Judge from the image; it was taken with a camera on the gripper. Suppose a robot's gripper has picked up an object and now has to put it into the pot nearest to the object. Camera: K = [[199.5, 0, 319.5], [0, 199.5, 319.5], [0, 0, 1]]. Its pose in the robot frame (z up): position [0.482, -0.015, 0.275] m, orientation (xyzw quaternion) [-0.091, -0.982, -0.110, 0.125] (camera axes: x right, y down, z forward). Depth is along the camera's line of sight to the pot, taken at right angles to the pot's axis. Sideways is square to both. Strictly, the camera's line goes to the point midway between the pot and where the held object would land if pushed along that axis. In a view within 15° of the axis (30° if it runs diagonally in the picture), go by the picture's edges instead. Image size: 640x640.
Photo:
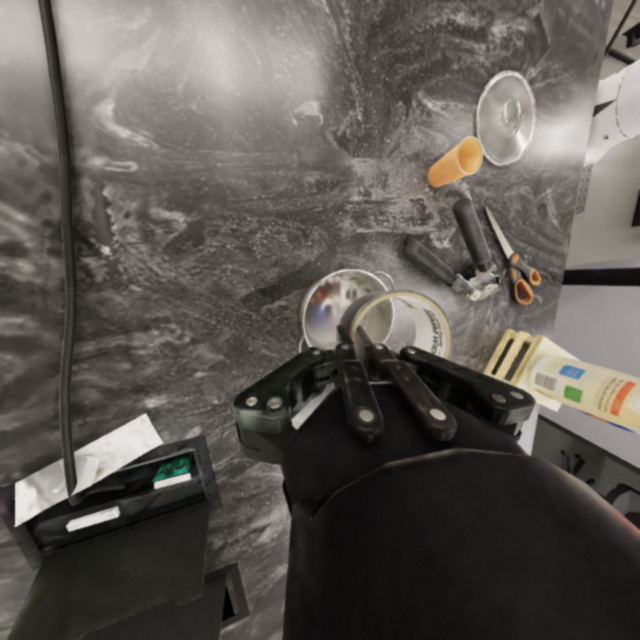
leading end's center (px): [379, 333]
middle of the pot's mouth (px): [351, 319]
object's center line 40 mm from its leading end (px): [395, 342]
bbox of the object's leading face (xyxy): [338, 291, 420, 373]
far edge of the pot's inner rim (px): [386, 336]
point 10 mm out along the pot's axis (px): [354, 321]
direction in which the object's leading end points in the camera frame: [-0.04, -0.11, 0.99]
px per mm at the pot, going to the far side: 0.7

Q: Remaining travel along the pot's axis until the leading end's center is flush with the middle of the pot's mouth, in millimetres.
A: Hard to tell at this size: about 33 to 59 mm. A closer look would help.
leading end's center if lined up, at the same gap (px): [369, 328]
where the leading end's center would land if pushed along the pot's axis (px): [359, 324]

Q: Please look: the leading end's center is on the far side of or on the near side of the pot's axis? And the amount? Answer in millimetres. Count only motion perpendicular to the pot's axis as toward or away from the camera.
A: far side, 14.0 mm

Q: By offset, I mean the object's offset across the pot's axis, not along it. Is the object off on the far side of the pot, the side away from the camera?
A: Yes

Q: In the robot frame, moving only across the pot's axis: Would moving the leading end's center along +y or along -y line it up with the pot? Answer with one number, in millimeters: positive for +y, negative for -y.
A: -8.6

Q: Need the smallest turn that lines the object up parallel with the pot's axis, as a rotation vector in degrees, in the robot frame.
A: [-7, -12, 0]

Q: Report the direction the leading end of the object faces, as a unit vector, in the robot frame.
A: [-0.21, 0.13, -0.97]

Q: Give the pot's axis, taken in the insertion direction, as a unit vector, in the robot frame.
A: [0.00, 0.00, -1.00]

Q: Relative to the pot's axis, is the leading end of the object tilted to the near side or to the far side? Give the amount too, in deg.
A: far side, 14°

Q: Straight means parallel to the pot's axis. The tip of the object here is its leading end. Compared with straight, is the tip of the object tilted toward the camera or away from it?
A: The tip is tilted 14° away from the camera.
